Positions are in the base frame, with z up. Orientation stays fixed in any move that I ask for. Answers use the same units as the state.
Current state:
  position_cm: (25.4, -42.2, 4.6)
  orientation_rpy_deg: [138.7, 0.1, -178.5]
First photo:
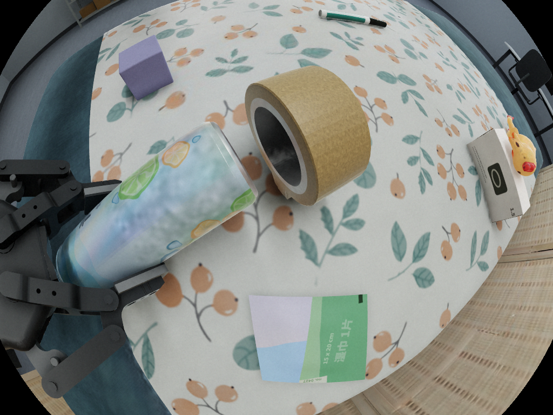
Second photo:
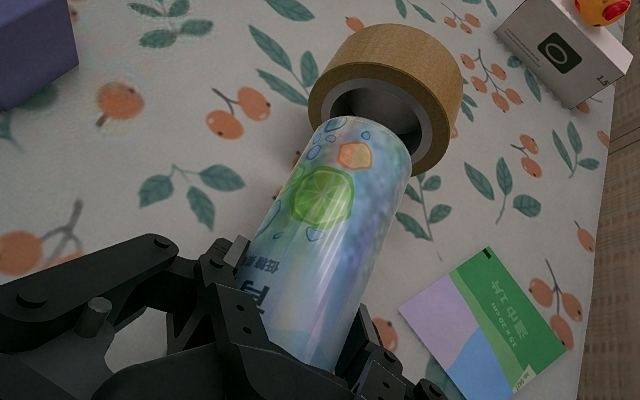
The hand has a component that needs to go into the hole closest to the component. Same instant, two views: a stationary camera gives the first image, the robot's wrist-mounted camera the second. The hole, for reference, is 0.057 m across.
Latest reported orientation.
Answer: [138.7, 0.1, -178.5]
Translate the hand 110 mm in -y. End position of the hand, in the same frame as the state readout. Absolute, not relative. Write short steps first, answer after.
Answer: Now at (25.4, -42.2, 4.6)
Move by (0.0, -11.0, 0.0)
x: 25.4 + 0.0 = 25.4
y: -42.2 - 11.0 = -53.2
z: 4.6 + 0.0 = 4.6
=> (25.4, -53.2, 4.6)
